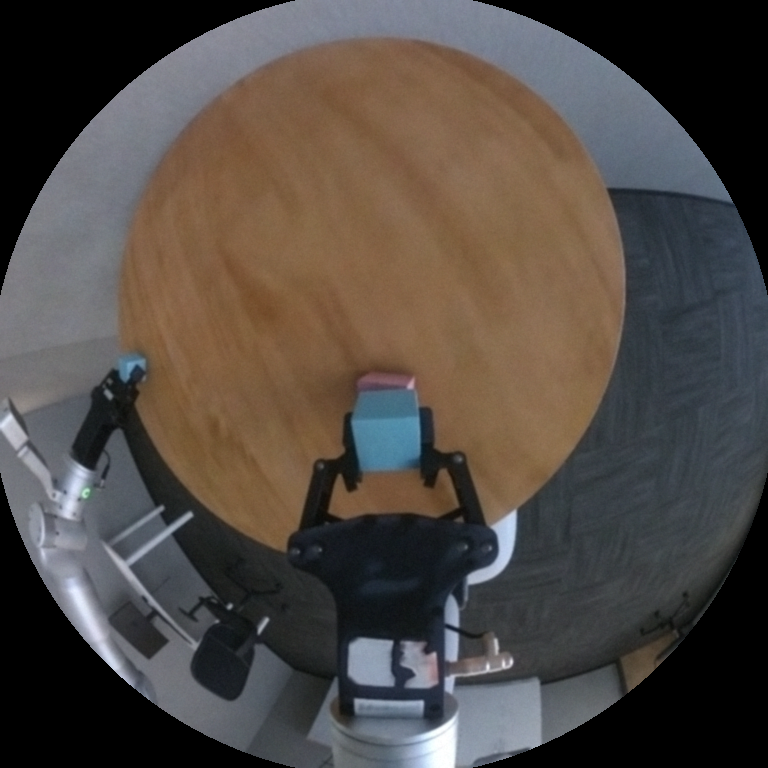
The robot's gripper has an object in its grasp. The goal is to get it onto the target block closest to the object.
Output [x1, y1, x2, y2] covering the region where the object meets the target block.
[330, 370, 450, 490]
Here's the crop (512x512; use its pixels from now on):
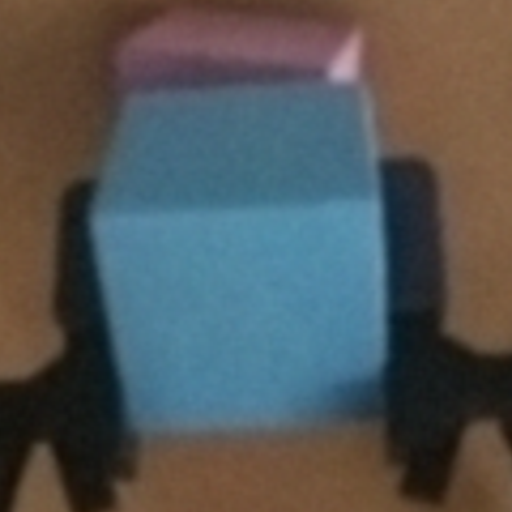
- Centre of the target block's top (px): [215, 162]
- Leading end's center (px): [254, 188]
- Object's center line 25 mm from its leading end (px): [246, 300]
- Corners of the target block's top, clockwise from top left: [112, 43], [333, 67], [316, 279], [107, 248]
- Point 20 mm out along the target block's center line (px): [174, 212]
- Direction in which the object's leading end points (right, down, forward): [0.05, -0.40, 0.91]
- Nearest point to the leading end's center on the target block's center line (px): [203, 177]
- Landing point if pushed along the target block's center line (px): [264, 173]
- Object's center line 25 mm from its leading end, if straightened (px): [206, 261]

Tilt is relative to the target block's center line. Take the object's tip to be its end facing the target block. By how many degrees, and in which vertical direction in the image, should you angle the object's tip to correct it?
11° down

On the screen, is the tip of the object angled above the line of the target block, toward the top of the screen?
Yes

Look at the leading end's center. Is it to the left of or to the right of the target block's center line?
Right

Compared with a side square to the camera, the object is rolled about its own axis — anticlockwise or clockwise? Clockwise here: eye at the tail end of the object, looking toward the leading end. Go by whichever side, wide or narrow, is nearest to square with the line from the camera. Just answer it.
Anticlockwise

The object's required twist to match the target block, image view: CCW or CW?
CW

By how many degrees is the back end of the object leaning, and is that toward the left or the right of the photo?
10°, toward the right.

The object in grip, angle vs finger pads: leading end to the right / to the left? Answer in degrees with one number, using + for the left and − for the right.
0

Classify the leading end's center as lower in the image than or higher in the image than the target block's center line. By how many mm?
Lower, 1.0 mm
